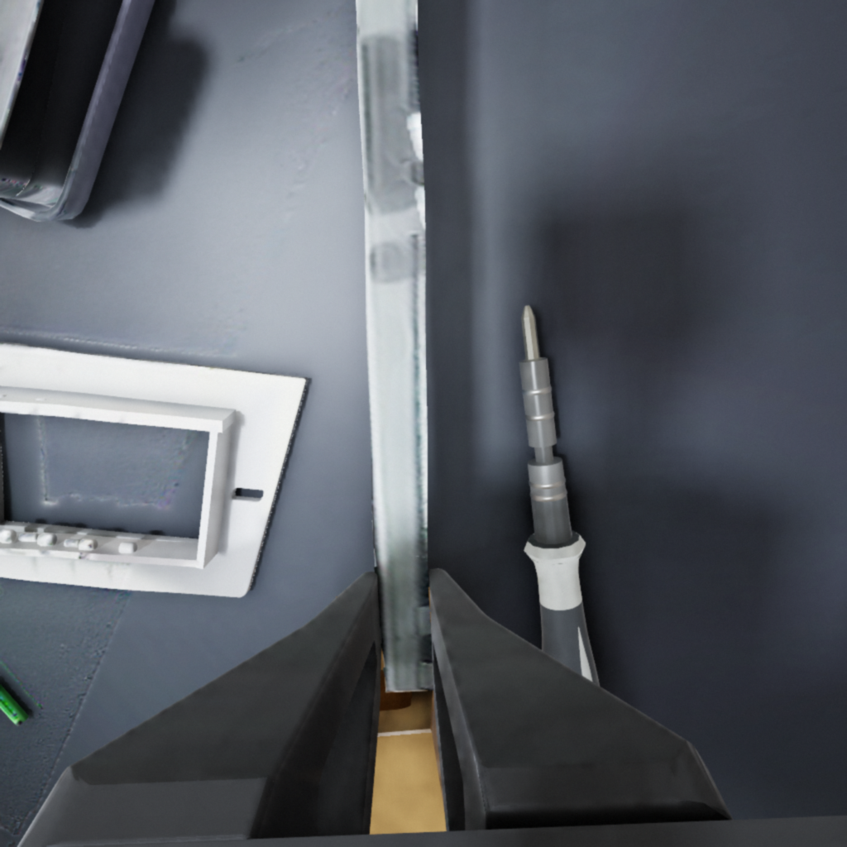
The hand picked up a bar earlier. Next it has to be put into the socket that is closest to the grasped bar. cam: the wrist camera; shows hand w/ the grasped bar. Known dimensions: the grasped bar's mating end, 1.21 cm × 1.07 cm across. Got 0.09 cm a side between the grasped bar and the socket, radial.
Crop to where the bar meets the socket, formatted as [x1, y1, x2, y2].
[220, 500, 520, 800]
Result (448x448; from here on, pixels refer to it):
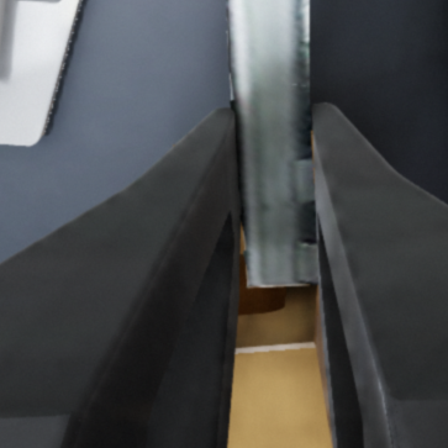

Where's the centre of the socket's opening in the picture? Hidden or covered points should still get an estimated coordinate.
(245, 282)

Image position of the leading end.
(282, 266)

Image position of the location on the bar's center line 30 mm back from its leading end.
(274, 68)

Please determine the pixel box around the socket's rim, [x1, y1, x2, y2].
[194, 249, 290, 319]

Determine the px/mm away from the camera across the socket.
4.3

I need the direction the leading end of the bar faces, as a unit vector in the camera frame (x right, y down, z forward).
[0.03, 0.99, 0.15]

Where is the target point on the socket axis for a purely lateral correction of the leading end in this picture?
(243, 271)

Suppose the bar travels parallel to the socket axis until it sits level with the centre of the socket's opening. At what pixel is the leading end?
(283, 276)

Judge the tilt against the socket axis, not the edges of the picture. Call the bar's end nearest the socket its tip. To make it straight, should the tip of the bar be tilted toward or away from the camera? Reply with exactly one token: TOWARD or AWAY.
AWAY

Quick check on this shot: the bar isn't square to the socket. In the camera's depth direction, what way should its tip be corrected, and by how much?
Away from the camera, 3°

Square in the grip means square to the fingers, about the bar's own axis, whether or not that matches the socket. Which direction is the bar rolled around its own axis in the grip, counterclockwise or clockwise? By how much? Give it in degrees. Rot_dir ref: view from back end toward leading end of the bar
Counterclockwise, 2°

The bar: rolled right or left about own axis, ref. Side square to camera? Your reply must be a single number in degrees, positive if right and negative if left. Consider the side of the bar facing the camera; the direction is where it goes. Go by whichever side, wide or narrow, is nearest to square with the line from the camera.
-1

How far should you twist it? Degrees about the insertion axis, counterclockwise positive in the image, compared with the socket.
-6

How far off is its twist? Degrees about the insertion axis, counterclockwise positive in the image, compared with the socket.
+6
